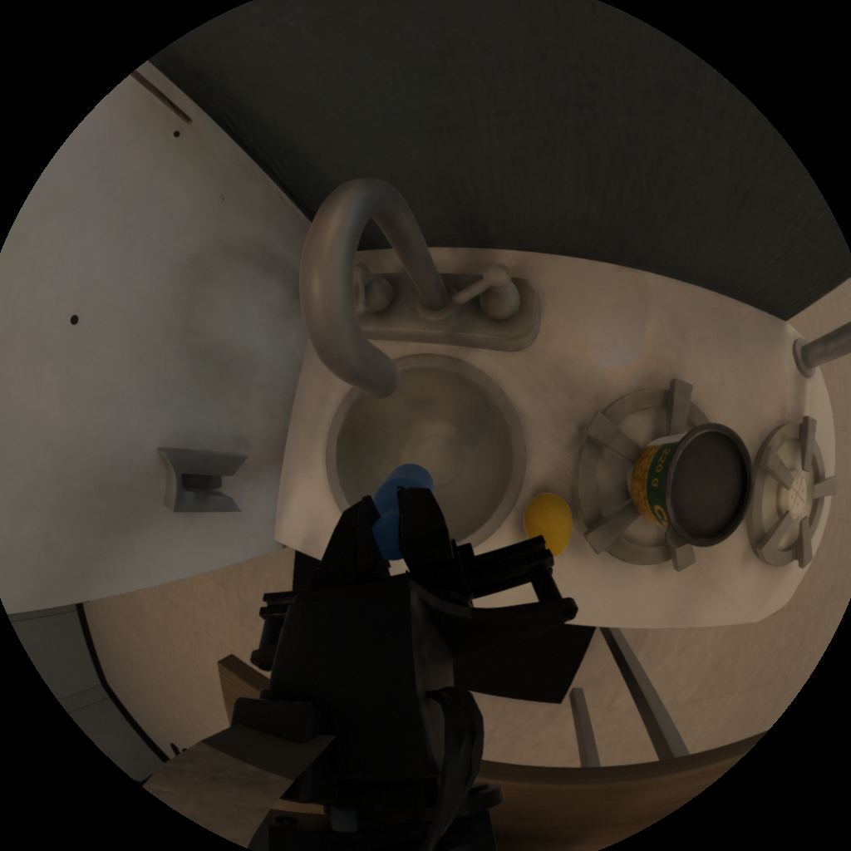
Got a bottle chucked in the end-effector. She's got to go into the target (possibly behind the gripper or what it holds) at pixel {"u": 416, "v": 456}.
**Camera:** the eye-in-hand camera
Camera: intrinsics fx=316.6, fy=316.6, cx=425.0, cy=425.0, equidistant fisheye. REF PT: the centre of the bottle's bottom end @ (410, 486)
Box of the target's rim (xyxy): [335, 366, 511, 548]
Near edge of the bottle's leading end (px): (433, 483)
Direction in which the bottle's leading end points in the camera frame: [0.02, 0.00, 1.00]
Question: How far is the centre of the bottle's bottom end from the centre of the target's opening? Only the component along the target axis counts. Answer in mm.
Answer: Hard to tell at this size: about 0 to 23 mm. A closer look would settle it.
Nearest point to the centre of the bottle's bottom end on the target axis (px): (409, 456)
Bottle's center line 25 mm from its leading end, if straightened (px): (397, 489)
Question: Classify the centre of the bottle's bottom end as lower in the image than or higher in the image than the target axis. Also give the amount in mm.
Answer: 21 mm lower
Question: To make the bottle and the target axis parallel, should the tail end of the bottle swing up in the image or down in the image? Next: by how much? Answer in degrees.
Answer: 8° up
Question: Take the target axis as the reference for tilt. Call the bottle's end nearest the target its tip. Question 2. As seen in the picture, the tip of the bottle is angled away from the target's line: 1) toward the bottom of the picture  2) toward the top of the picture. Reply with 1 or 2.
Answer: 2
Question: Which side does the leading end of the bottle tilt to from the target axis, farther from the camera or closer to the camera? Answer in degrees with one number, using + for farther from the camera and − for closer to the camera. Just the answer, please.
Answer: 13
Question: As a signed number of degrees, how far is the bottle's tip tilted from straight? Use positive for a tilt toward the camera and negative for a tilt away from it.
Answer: -13°
